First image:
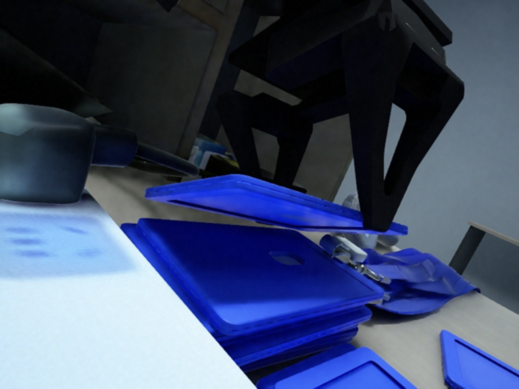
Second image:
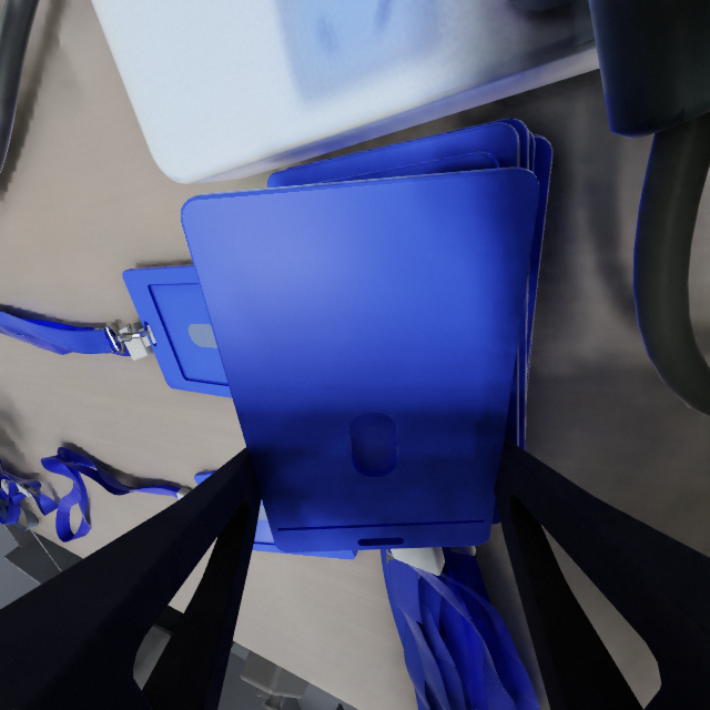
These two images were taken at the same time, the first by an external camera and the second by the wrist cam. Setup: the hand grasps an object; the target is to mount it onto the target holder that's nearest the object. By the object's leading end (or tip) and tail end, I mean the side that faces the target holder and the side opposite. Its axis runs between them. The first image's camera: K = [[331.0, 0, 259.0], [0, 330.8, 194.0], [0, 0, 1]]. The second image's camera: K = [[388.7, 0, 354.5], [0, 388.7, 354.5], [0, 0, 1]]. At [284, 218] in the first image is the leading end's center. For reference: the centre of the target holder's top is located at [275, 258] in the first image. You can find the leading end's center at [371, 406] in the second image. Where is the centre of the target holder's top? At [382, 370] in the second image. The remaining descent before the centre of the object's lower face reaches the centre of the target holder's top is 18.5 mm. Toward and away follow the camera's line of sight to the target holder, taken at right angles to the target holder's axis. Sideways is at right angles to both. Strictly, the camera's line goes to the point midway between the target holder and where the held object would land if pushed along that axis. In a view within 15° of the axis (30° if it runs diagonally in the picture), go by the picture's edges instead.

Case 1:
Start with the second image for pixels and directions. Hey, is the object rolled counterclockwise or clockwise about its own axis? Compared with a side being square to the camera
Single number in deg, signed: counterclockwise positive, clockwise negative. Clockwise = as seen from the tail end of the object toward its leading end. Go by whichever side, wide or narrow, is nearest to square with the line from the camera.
2
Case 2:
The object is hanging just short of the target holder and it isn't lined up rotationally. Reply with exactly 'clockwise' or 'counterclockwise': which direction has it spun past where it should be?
clockwise
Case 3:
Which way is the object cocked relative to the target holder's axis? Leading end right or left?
left
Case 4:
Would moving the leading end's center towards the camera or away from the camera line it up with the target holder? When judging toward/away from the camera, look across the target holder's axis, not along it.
away
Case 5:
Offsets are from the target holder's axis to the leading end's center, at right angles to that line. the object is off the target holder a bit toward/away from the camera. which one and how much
toward, 2.9 mm
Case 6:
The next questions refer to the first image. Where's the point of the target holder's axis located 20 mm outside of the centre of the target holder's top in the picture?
[292, 220]
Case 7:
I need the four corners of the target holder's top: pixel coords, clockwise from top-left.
[133, 216], [294, 228], [389, 292], [228, 327]
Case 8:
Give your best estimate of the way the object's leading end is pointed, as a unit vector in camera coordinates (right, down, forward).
[-0.12, 0.98, -0.17]
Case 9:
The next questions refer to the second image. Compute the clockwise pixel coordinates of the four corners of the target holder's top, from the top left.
[246, 195], [498, 145], [505, 529], [323, 483]
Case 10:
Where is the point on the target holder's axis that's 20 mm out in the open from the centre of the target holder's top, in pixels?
[352, 405]
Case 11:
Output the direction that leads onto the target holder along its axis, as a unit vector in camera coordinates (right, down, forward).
[0.45, -0.44, 0.78]
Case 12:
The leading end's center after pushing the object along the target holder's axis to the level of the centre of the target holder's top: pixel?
[397, 373]
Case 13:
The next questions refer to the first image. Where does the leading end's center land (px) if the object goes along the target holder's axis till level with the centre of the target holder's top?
[269, 252]
